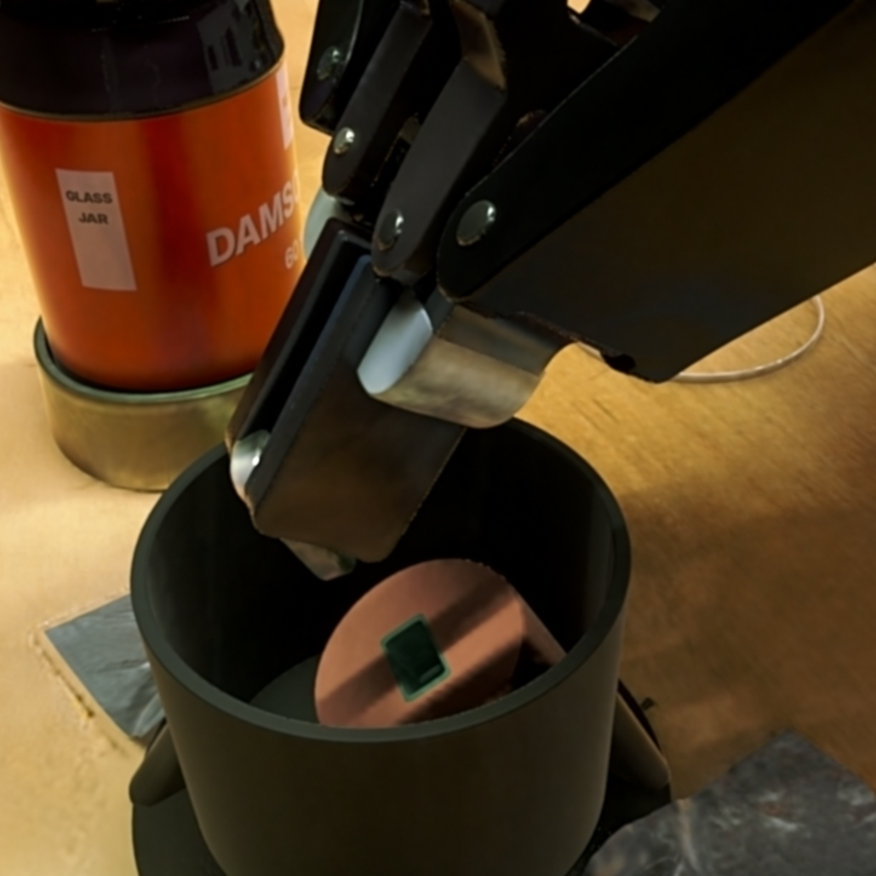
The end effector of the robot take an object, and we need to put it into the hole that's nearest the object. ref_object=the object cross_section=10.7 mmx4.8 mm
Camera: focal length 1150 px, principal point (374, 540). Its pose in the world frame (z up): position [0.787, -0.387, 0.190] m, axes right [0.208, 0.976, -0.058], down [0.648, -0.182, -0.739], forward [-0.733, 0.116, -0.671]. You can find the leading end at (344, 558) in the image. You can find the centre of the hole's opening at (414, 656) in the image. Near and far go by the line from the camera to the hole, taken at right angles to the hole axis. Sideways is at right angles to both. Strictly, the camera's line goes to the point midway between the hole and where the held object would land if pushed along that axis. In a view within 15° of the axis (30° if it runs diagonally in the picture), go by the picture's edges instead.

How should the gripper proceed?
Roll the object 21.5° counterclockwise, as seen from its rear end. Shift the object 2.8 mm left and 8.4 mm away from the camera. Then push it straight in.
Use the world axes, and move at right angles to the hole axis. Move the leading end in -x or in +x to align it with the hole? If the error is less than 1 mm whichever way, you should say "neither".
-x
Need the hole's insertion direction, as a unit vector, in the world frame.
[0.00, 0.47, -0.88]
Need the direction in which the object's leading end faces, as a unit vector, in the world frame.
[0.01, 0.46, -0.89]
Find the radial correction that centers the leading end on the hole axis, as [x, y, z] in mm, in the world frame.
[-7.1, -4.7, -2.5]
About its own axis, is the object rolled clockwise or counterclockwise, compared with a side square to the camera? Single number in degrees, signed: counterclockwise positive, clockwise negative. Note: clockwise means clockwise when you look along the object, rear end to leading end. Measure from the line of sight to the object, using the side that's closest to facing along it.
-34.0
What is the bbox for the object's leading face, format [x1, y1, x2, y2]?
[329, 530, 359, 586]
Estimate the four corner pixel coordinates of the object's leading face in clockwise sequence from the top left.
(332, 540), (359, 530), (356, 577), (329, 586)
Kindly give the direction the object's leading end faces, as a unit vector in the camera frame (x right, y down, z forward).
[0.50, 0.58, 0.64]
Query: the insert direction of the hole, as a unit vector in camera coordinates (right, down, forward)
[0.51, 0.57, 0.65]
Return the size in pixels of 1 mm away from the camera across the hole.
4.1
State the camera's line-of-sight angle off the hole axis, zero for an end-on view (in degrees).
44.1
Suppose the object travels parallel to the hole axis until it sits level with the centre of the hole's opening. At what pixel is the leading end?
(450, 671)
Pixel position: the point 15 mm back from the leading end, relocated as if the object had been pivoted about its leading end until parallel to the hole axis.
(288, 498)
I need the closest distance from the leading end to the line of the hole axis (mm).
8.8
